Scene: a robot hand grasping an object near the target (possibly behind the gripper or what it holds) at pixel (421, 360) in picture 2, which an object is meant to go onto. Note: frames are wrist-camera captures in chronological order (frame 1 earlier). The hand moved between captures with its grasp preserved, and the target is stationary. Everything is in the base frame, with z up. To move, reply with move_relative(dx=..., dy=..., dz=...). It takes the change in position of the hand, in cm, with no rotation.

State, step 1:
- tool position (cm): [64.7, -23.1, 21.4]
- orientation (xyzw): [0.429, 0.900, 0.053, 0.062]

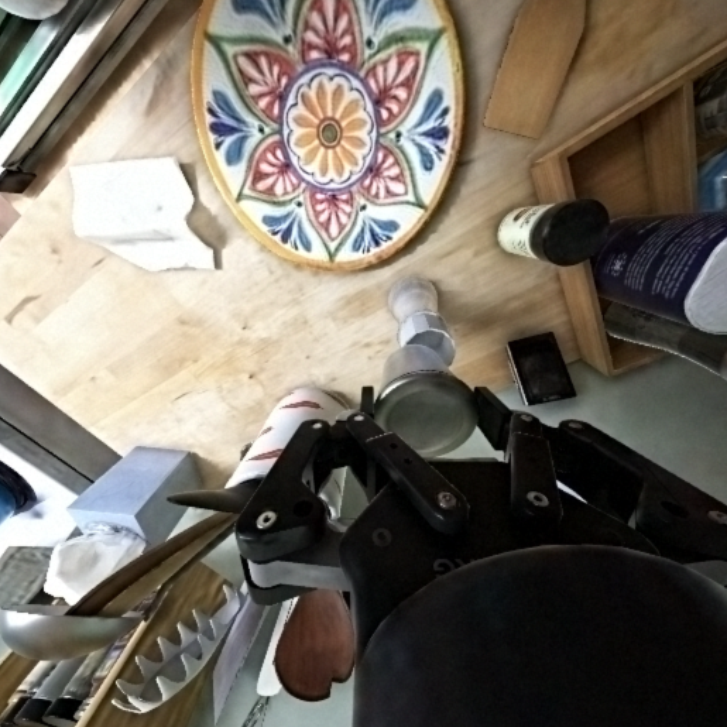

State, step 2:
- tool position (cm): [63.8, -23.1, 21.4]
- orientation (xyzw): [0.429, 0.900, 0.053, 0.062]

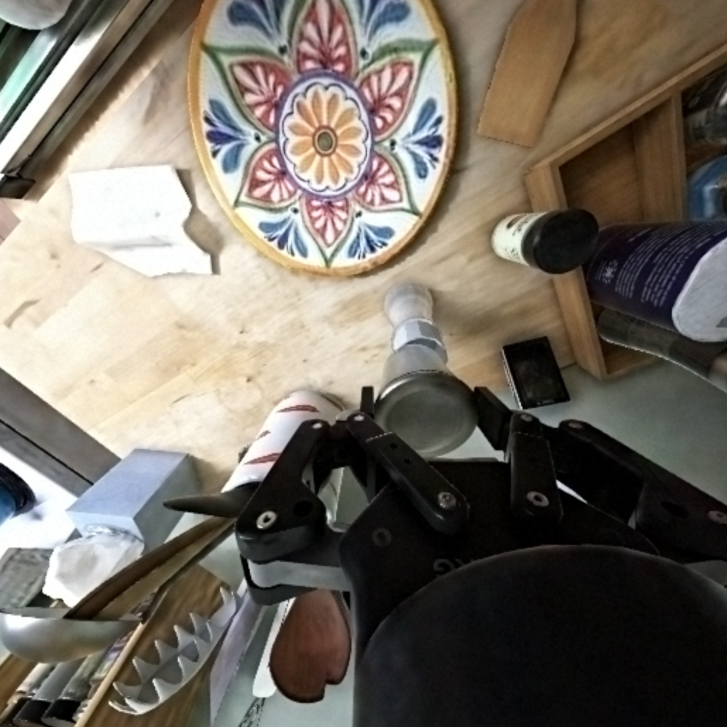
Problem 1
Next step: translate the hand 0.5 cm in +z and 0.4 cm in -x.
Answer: move_relative(dx=-0.4, dy=0.0, dz=0.5)
